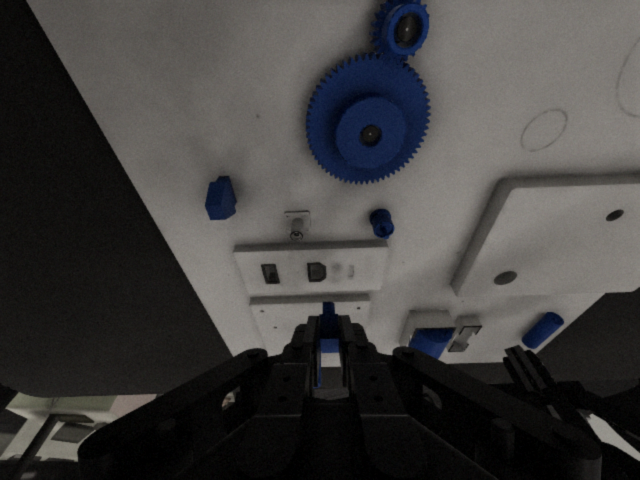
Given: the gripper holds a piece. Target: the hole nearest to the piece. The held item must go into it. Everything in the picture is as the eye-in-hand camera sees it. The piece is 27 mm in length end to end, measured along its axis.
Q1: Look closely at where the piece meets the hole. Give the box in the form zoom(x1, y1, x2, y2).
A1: zoom(260, 220, 390, 350)
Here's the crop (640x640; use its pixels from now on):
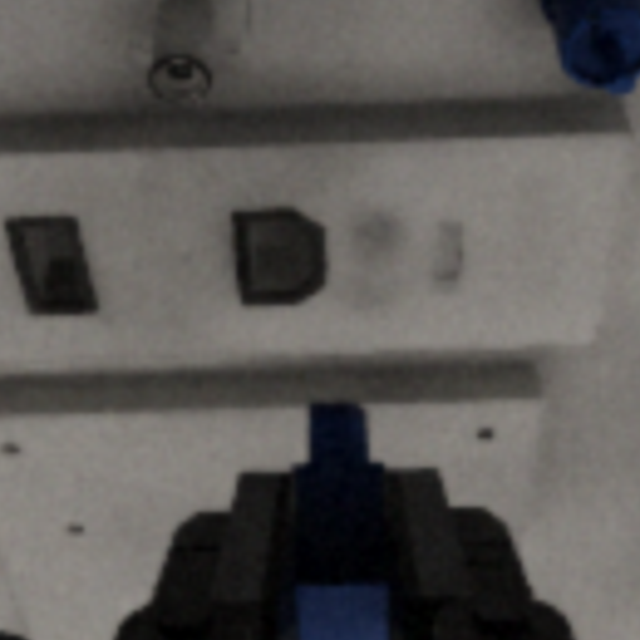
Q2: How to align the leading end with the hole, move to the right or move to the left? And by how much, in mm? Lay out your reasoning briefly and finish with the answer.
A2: Leading end at (339, 433), hole at (280, 259)
Gap along the axis ≈ 33.4 mm
Pushed straight in, it lands at (331, 257)
Its miss has a component of 51.3 px to the right
Scale that way ≈ 6.14 px/mm
Offset = 51.3 / 6.14 = 8.4 mm
So: Left, 8.4 mm
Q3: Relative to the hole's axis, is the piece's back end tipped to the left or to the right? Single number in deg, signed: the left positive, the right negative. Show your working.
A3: Leading end at (339, 433)
20 mm back along its center line: (343, 570)
If it were straight, that would be at (345, 565)
The difference has a component of 2.1 px to the left
At about 7.7 px/mm, that's 2.1 / 7.7 = 0.3 mm
Its back end leans asin(0.3 / 20) = 1° that way, so its leading end points to the right
So: 1
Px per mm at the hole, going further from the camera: 4.1
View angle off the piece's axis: 60 deg
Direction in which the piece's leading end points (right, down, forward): [0.00, -0.70, 0.71]
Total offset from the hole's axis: 8.4 mm
